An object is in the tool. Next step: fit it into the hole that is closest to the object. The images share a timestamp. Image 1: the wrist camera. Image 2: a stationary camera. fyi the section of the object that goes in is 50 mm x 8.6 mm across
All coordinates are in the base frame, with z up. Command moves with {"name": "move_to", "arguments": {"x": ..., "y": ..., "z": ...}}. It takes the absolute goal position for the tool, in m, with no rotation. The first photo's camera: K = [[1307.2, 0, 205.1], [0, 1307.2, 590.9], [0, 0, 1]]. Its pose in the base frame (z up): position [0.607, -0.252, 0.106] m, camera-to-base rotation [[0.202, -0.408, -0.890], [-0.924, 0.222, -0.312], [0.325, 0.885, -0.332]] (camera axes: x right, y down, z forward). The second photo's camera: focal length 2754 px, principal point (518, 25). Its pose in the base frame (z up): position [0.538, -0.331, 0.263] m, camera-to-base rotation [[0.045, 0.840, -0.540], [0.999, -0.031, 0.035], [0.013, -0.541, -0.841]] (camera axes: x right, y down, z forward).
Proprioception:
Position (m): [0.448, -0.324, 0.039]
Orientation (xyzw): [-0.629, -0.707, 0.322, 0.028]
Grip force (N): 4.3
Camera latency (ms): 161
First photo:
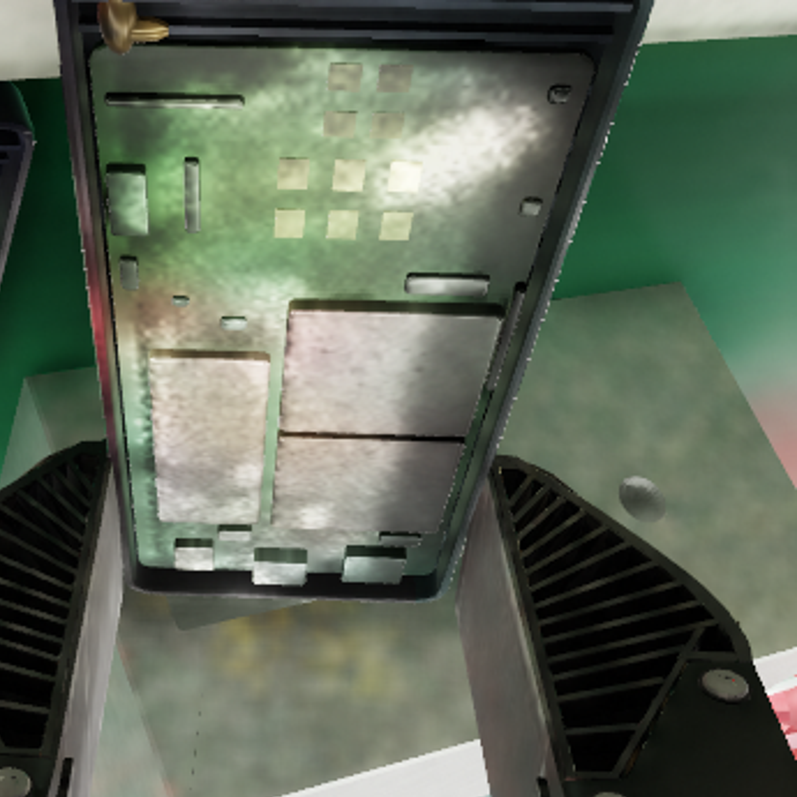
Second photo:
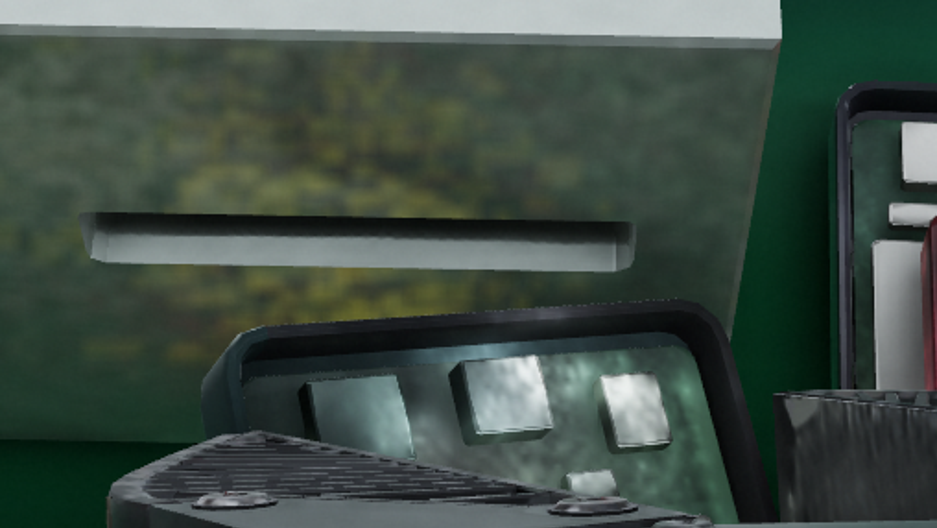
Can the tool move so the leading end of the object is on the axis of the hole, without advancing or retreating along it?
{"name": "move_to", "arguments": {"x": 0.447, "y": -0.334, "z": 0.035}}

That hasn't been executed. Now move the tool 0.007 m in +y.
{"name": "move_to", "arguments": {"x": 0.448, "y": -0.317, "z": 0.039}}
